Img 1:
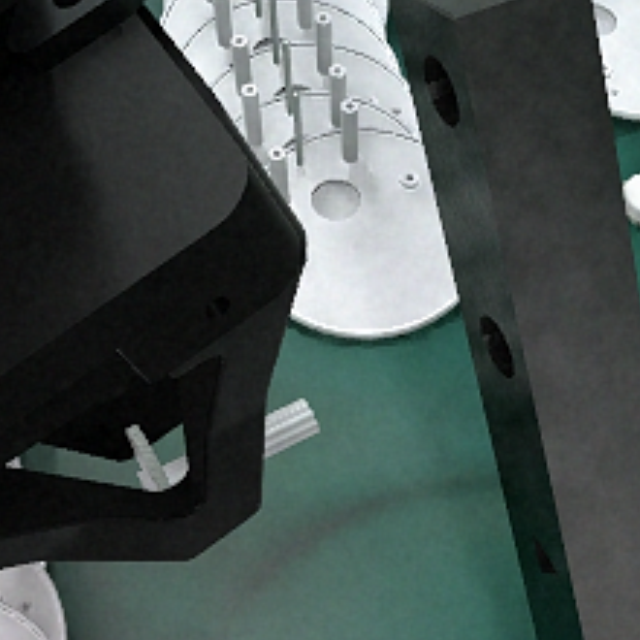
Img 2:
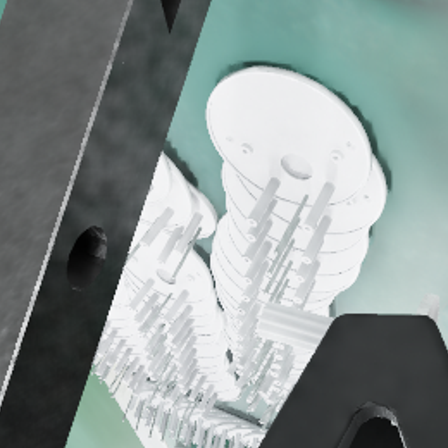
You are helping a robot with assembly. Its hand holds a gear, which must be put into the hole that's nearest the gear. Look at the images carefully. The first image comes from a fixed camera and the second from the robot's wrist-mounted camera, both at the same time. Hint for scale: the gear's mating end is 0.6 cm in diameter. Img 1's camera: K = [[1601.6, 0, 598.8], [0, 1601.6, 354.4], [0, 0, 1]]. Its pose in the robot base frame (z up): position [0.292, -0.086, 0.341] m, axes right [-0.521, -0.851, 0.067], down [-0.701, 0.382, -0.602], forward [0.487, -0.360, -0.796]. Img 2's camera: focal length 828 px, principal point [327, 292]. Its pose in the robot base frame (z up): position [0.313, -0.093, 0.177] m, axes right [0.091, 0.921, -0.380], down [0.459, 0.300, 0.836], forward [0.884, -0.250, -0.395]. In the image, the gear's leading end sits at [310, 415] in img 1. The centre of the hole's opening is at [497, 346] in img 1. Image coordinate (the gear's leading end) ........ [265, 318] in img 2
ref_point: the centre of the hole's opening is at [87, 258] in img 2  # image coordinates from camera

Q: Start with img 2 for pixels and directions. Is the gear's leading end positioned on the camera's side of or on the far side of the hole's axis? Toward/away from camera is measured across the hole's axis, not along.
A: far side
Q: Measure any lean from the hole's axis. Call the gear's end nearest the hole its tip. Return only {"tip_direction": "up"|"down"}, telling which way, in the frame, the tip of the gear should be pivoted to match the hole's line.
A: {"tip_direction": "up"}
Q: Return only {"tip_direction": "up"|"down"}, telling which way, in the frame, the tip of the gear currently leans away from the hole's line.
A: {"tip_direction": "down"}
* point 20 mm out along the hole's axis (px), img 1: [386, 394]
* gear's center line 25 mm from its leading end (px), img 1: [162, 487]
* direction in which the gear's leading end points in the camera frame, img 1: [0.84, -0.43, 0.33]
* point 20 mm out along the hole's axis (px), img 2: [192, 294]
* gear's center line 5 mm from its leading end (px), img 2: [294, 326]
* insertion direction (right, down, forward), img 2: [-0.92, -0.30, 0.25]
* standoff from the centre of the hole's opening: 31.9 mm
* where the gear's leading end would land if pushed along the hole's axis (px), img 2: [96, 261]
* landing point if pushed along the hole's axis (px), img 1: [488, 338]
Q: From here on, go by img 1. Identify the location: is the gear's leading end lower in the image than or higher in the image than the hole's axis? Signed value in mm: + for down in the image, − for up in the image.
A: -1.8
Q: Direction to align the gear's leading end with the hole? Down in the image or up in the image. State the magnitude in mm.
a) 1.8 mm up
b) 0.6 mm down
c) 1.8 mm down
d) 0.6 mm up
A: c
